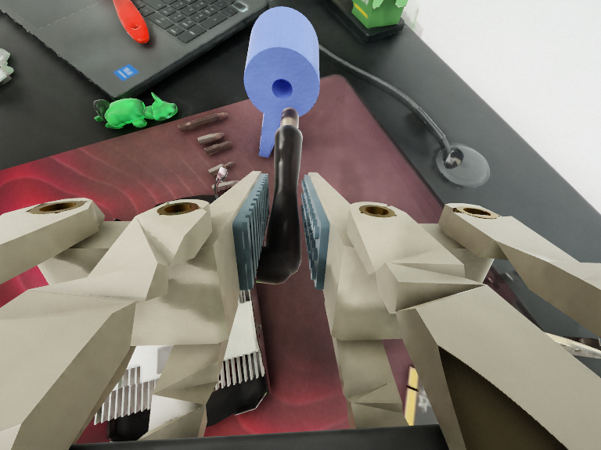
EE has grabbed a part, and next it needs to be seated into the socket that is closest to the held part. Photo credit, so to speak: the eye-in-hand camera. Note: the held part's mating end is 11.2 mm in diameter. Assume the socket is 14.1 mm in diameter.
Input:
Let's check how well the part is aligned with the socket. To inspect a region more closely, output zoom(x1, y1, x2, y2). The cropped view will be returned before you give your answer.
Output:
zoom(240, 70, 360, 190)
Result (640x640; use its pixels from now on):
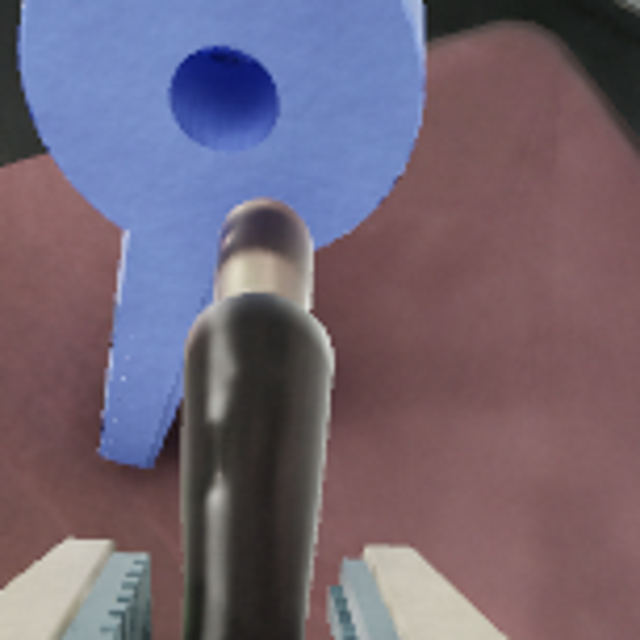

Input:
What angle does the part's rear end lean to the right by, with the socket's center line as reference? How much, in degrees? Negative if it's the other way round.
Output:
-1

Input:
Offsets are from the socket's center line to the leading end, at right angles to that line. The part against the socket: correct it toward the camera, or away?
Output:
away

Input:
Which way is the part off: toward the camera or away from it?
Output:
Toward the camera, 2 mm.

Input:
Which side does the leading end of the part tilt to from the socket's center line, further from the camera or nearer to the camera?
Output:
further

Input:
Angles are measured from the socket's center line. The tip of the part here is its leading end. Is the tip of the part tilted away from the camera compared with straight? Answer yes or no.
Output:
yes

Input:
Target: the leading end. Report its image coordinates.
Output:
(265, 235)

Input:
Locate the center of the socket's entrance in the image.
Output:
(224, 102)

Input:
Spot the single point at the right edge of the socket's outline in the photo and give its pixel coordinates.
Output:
(279, 108)

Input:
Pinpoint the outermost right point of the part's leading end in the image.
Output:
(309, 240)

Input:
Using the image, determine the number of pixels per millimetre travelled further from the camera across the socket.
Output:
7.5

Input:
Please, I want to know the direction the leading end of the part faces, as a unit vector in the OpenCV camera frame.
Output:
[0.01, -0.86, 0.52]

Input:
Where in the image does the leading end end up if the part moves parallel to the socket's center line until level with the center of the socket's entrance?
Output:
(272, 93)

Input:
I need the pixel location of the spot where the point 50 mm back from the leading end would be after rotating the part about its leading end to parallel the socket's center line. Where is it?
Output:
(249, 595)
